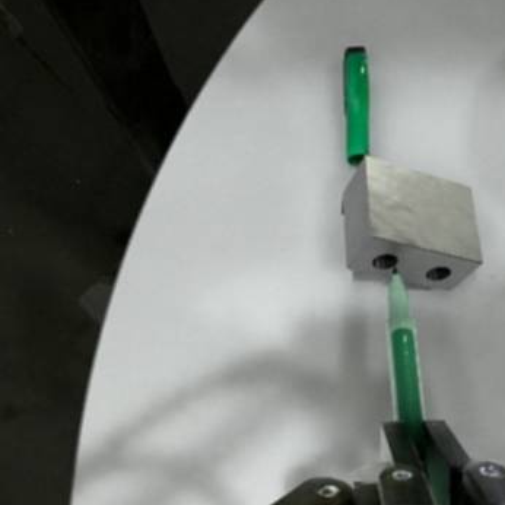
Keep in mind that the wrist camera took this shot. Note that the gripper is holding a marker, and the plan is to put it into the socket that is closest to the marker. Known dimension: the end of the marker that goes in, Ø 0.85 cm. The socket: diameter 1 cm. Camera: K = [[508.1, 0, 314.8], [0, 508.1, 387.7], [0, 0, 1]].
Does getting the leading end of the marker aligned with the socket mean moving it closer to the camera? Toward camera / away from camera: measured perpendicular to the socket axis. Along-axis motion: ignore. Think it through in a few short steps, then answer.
Leading end at (394, 265), socket at (385, 261)
Gap along the axis ≈ 0.1 mm
Pushed straight in, it lands at (394, 265)
Its miss has a component of 4.2 px farther from the camera
Scale that way ≈ 1.49 px/mm
Offset = 4.2 / 1.49 = 2.8 mm
=> Yes

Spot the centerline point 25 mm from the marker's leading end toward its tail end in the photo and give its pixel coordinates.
(400, 322)

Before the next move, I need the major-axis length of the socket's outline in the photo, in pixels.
26

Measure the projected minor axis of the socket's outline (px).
15

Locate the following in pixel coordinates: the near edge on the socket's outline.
(384, 254)
